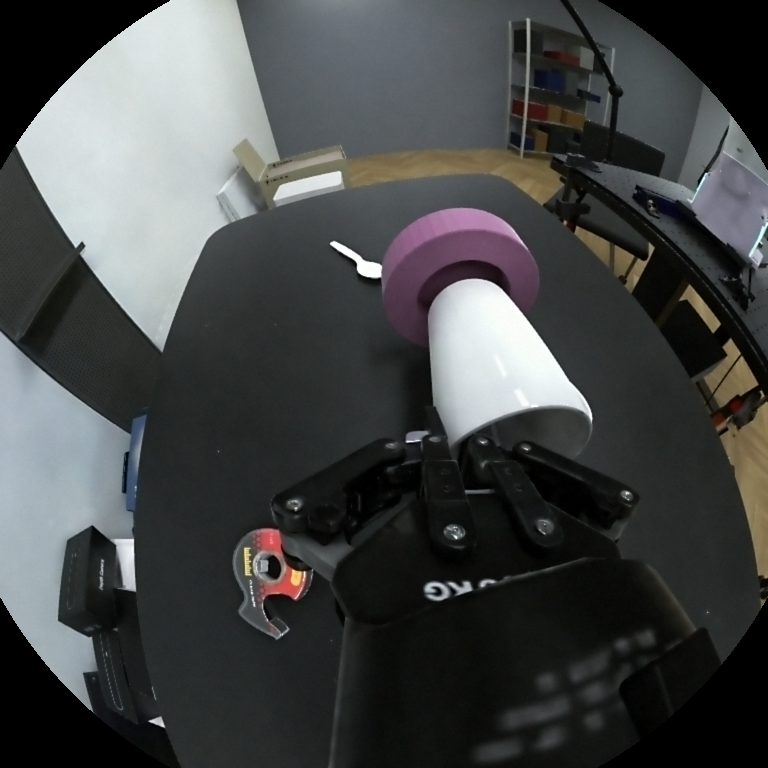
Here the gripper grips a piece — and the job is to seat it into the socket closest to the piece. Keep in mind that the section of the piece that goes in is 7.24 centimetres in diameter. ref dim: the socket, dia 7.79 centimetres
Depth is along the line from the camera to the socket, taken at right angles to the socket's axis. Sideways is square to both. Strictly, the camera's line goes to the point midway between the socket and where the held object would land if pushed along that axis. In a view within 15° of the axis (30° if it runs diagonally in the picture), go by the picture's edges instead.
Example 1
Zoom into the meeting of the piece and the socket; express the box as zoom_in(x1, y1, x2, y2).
zoom_in(310, 180, 600, 470)
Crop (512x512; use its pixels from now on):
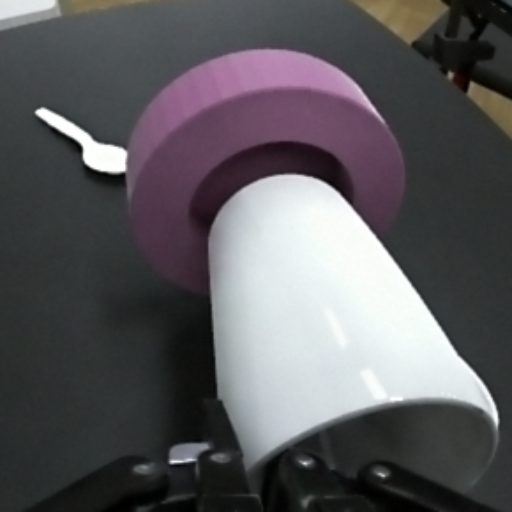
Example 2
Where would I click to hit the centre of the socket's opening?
x=273, y=211
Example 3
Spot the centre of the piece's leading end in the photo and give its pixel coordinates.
x=282, y=240
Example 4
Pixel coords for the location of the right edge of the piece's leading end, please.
x=352, y=216
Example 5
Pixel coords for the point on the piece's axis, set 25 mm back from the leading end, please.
x=295, y=273
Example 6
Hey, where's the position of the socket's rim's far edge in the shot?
x=291, y=263
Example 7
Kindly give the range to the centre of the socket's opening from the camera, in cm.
24.6 cm
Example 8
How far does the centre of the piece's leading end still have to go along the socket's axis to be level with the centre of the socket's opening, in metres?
0.0090 m
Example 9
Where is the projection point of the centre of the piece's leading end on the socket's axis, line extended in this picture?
x=278, y=225
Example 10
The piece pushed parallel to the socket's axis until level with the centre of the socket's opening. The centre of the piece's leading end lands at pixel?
x=277, y=226
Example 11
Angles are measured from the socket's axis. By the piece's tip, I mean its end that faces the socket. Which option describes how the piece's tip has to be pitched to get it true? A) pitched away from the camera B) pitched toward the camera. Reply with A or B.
B
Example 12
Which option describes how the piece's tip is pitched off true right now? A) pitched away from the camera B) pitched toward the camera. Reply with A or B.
A
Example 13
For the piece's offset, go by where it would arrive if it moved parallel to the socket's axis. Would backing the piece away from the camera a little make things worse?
Yes
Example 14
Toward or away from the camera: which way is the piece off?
Away from the camera
